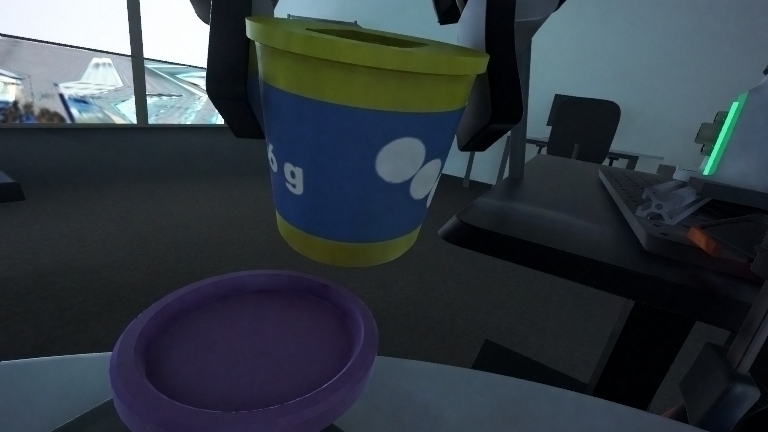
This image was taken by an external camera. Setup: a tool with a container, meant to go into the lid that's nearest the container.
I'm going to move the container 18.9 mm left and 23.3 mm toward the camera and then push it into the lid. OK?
No. Swing the container's back end 12.3 deg away from the camera, pivoting on its bottom. Then make that move, and guide it straight in.

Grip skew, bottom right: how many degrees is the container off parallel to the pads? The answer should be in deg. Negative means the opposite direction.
-2.4
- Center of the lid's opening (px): (261,323)
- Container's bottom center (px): (349,224)
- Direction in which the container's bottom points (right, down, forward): [-0.14, 0.85, 0.51]
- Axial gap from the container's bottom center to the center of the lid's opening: 15.6 mm
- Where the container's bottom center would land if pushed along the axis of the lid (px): (343,274)
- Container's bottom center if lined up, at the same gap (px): (264,258)
